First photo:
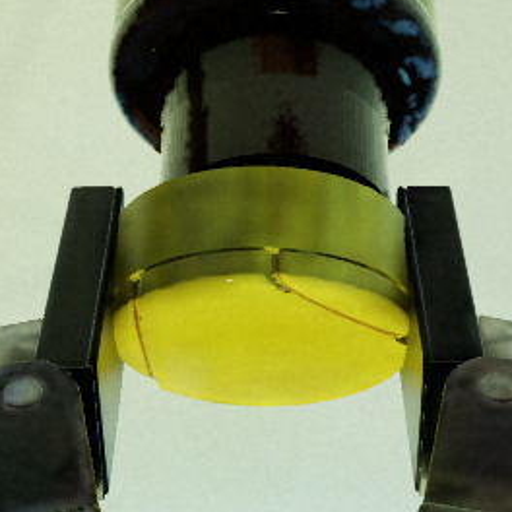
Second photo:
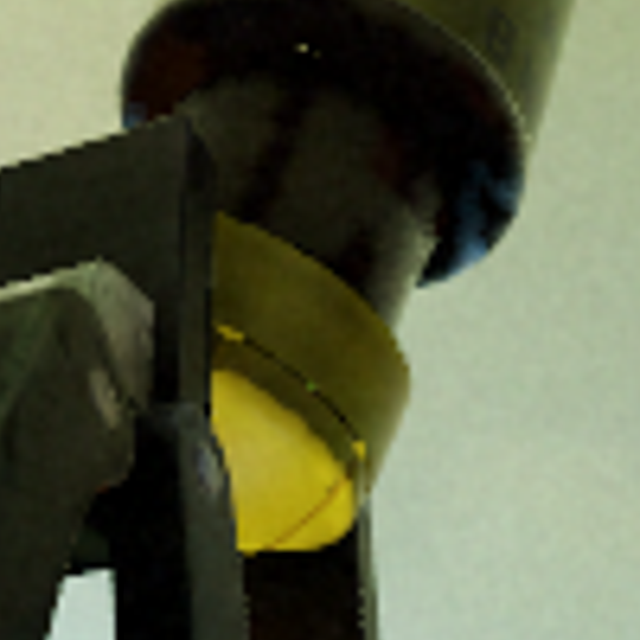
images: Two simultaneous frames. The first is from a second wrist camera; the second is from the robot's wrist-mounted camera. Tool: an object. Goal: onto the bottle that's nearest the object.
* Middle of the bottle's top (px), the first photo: (274, 223)
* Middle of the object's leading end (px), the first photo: (262, 237)
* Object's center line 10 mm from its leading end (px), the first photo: (261, 306)
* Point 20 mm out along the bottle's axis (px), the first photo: (273, 354)
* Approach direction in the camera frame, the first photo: [0.01, -0.77, 0.64]
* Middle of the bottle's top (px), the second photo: (242, 314)
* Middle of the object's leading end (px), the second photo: (236, 328)
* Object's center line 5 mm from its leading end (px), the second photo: (215, 364)
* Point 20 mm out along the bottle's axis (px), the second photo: (175, 466)
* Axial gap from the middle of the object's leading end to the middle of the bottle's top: 3.2 mm
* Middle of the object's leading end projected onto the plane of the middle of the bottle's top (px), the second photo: (246, 305)
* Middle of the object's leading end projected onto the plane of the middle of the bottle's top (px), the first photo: (262, 218)
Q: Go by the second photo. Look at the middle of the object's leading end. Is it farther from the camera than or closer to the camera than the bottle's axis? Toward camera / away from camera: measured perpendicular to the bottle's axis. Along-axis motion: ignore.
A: Closer
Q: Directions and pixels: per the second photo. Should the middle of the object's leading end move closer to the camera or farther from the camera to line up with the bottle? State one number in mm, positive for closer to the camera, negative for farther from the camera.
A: -2.0
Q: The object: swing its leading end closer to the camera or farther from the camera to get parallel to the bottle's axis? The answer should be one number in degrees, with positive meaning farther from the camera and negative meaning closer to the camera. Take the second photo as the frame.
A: +4
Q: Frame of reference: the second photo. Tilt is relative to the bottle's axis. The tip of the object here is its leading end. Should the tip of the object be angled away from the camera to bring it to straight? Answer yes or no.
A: yes
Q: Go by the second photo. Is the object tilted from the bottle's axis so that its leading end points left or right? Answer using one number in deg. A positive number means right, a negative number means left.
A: +5
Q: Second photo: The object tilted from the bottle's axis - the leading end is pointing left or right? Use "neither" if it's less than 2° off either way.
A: Right
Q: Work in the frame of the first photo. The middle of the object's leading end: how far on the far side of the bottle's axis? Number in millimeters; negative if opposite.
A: -1.1
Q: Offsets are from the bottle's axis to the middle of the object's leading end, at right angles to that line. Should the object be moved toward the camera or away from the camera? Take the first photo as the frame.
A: away from the camera
